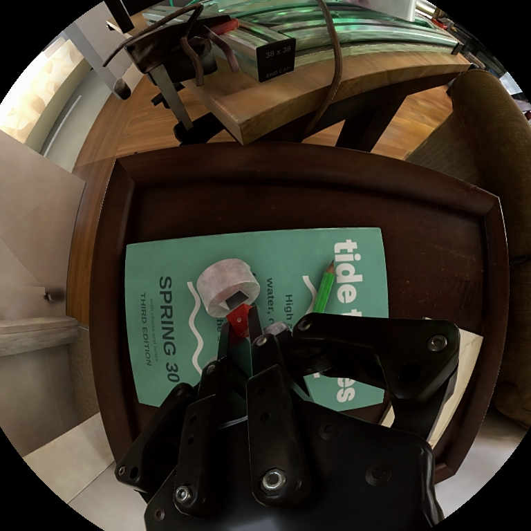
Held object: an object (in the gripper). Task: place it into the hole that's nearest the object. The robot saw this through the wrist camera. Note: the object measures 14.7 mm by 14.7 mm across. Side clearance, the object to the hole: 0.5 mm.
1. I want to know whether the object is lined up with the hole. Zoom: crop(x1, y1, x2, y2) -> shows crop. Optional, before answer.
crop(180, 250, 280, 350)
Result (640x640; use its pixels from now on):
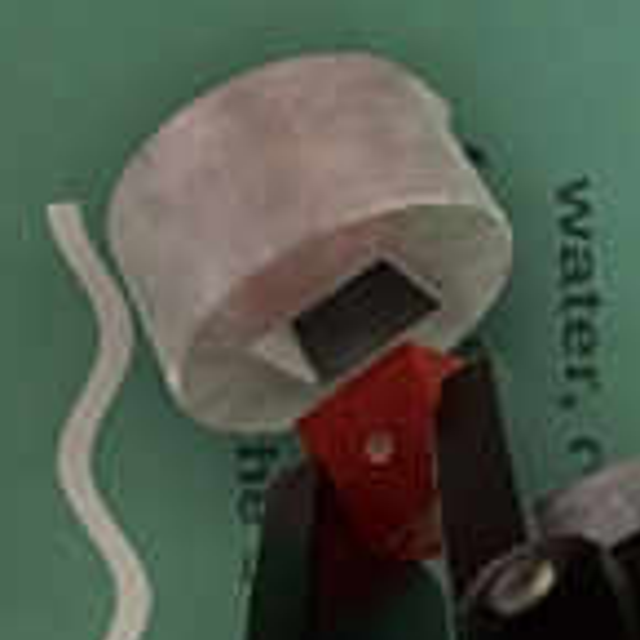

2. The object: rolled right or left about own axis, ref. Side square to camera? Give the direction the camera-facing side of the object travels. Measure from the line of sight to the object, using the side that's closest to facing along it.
Left

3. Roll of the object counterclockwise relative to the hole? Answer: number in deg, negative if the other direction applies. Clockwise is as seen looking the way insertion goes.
10

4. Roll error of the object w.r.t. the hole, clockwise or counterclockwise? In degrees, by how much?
Counterclockwise, 10°

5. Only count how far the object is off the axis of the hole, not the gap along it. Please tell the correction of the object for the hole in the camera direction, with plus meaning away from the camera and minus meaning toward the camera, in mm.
-2 mm

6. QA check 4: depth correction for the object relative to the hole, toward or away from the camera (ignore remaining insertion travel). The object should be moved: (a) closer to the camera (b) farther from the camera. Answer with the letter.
a

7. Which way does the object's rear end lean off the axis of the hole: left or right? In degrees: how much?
Left, 3°

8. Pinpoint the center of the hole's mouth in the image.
(350, 327)

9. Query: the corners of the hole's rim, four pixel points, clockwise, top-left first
(249, 349), (382, 256), (443, 305), (321, 389)

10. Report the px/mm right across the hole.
10.1

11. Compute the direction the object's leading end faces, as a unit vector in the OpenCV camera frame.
[-0.44, -0.73, 0.53]

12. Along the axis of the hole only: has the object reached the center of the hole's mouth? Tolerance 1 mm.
No

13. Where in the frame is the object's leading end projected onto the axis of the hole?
(382, 385)

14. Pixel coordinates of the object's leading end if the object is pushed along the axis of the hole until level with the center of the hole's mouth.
(357, 334)
